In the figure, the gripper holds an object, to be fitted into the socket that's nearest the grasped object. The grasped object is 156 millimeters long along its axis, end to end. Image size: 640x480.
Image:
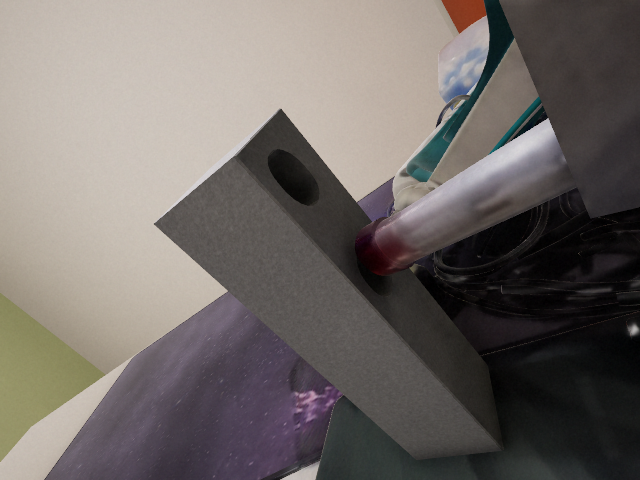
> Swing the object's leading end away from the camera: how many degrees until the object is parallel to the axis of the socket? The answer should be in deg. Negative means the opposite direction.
-17
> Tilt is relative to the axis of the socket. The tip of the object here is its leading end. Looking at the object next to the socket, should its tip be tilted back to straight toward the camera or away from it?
Its tip should be tilted back toward the camera.
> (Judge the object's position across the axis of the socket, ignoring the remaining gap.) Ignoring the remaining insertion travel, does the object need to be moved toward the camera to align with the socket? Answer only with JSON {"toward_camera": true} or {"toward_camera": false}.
{"toward_camera": false}
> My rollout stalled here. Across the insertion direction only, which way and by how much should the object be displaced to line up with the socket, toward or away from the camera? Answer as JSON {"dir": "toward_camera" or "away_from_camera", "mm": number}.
{"dir": "away_from_camera", "mm": 3}
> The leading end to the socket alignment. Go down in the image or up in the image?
down
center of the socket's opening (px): (375, 270)
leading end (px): (377, 251)
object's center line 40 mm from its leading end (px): (525, 174)
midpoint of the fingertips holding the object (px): (627, 158)
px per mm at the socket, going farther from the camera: 1.5
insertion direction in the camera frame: [-0.76, 0.42, 0.50]
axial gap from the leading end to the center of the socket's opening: 4 mm
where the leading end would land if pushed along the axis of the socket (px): (364, 257)
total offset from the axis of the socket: 5 mm
